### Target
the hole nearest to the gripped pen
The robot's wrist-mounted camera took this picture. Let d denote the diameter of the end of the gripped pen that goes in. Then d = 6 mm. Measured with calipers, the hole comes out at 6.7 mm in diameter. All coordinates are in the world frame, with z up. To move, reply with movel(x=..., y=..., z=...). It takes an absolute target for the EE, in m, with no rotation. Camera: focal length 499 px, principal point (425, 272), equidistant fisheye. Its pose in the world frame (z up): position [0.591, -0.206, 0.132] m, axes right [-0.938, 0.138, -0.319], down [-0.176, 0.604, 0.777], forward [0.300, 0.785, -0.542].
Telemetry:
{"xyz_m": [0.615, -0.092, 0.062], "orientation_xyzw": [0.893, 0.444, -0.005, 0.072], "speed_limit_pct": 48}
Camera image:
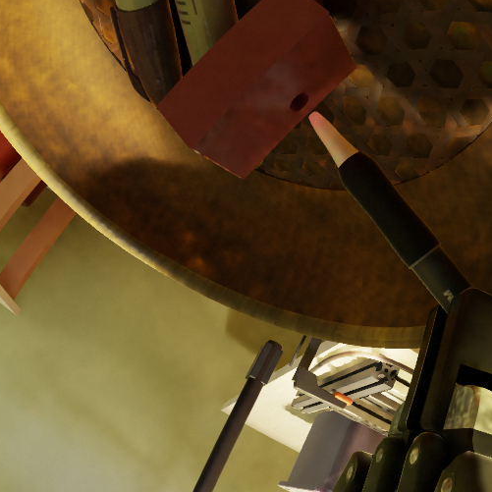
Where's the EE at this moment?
[0.615, -0.092, 0.062]

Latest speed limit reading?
48%

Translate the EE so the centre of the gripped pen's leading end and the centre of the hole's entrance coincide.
movel(x=0.619, y=-0.096, z=0.061)

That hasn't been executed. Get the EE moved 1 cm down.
movel(x=0.615, y=-0.092, z=0.052)
